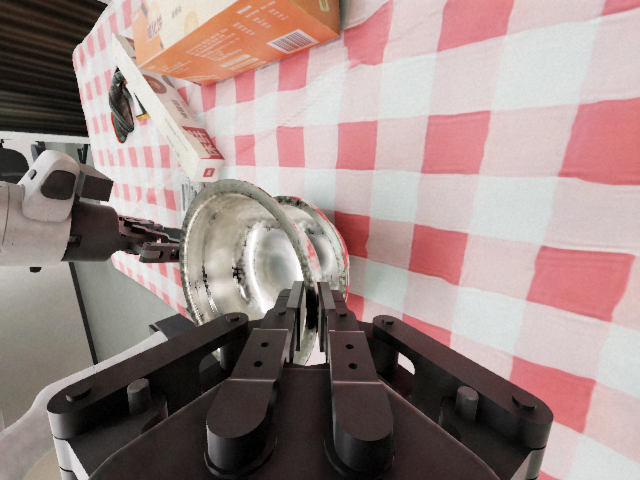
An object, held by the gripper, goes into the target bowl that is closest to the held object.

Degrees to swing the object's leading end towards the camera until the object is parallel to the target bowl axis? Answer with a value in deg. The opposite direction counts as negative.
+5

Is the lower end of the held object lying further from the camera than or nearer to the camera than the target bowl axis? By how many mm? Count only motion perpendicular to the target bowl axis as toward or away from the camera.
33 mm nearer

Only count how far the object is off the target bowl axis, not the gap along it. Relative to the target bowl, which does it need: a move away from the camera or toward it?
away

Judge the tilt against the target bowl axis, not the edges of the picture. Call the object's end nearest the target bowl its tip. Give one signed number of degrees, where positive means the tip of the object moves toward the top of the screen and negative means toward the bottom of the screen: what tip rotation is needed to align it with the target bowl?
2

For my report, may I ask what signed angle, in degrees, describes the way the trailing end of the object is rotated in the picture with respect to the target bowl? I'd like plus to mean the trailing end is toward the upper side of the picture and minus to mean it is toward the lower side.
+2°
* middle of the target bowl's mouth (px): (288, 265)
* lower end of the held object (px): (280, 269)
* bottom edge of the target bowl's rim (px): (309, 325)
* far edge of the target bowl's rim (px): (254, 278)
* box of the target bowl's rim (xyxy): [249, 202, 339, 325]
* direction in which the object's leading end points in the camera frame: [0.58, -0.14, 0.80]
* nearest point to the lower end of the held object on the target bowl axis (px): (257, 277)
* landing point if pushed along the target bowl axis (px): (311, 257)
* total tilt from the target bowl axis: 5°
